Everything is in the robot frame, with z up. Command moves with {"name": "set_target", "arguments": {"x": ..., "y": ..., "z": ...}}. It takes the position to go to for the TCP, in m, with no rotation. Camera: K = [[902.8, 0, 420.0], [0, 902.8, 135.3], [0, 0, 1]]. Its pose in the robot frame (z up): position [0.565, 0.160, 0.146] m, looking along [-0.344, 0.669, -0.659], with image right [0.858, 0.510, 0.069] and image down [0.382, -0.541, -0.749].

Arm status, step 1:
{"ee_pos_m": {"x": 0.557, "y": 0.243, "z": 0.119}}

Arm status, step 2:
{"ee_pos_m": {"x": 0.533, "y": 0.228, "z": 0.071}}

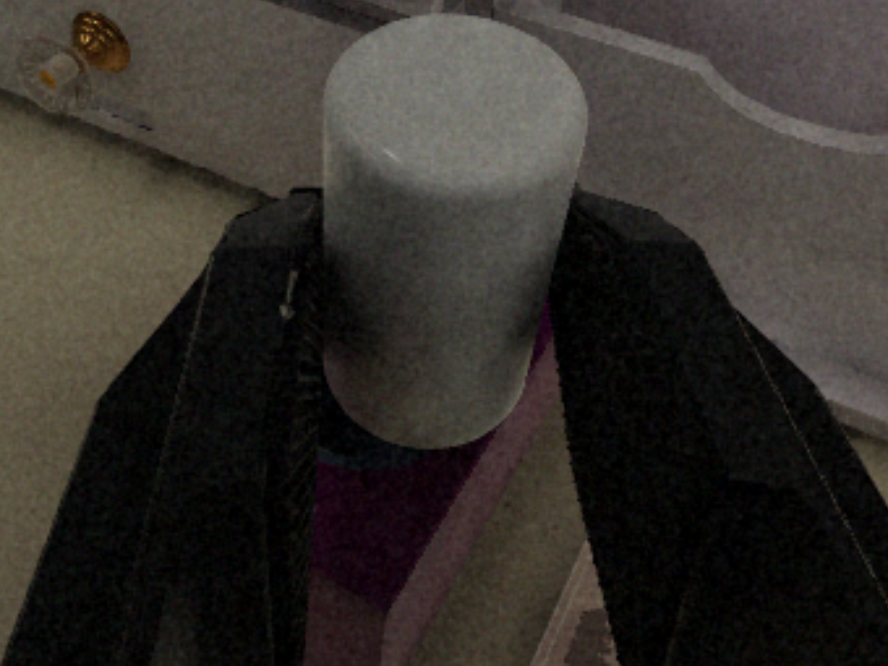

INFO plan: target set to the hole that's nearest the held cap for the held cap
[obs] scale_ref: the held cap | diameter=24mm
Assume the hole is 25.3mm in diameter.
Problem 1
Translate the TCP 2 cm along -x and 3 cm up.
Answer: {"name": "set_target", "arguments": {"x": 0.513, "y": 0.228, "z": 0.101}}

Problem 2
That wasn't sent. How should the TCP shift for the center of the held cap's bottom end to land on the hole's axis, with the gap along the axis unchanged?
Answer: {"name": "set_target", "arguments": {"x": 0.523, "y": 0.232, "z": 0.071}}

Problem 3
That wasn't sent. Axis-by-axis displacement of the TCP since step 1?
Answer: {"x": -0.024, "y": -0.015, "z": -0.048}
